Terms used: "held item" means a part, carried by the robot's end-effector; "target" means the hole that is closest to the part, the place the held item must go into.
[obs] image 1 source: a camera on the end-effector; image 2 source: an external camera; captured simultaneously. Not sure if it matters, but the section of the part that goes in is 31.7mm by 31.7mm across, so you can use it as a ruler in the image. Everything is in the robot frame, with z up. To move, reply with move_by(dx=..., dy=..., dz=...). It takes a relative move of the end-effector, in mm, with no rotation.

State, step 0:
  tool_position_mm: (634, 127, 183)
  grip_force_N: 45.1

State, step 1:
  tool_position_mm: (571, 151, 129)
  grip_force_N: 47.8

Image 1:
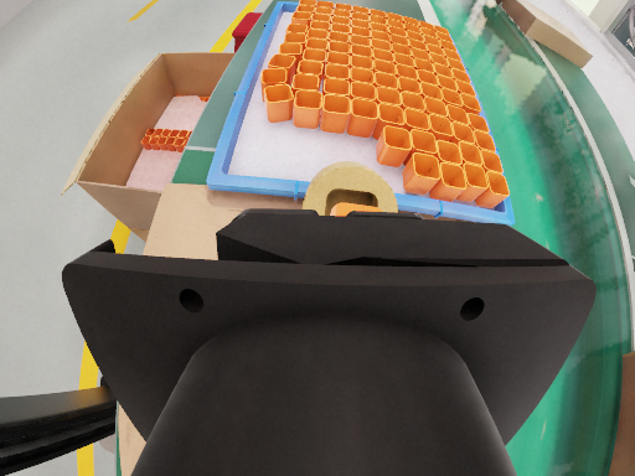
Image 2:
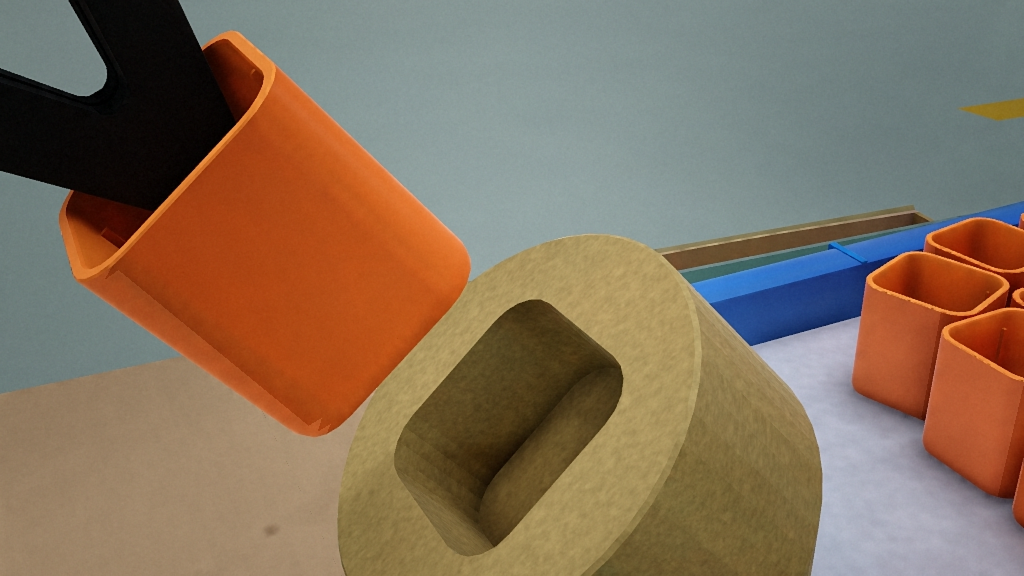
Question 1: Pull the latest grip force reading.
47.8 N
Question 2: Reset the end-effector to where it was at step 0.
move_by(dx=63, dy=-24, dz=54)
